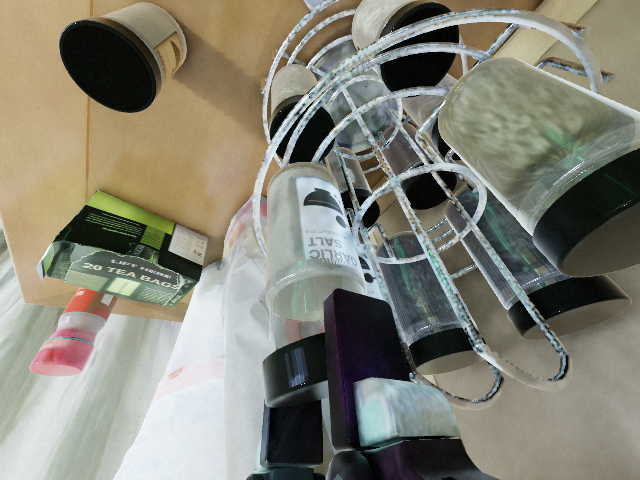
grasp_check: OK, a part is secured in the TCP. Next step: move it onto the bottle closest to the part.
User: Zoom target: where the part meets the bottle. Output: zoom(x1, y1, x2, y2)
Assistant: zoom(210, 200, 430, 420)
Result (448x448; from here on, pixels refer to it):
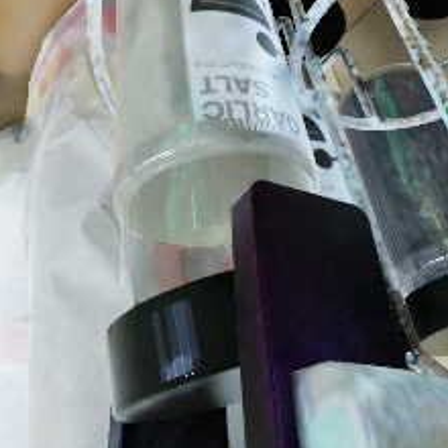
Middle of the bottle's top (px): (218, 206)
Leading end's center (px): (233, 308)
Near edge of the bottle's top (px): (210, 147)
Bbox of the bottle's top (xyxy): [113, 146, 319, 251]
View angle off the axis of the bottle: 62 degrees
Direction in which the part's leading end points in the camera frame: [-0.23, -0.77, 0.59]
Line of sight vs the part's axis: 77 degrees

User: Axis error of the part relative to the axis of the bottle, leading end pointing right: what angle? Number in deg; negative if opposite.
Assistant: -6
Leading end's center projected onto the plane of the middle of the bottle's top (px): (219, 206)
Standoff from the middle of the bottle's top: 20 mm

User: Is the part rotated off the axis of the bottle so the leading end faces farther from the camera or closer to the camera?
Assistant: Closer
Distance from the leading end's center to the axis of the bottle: 0 mm
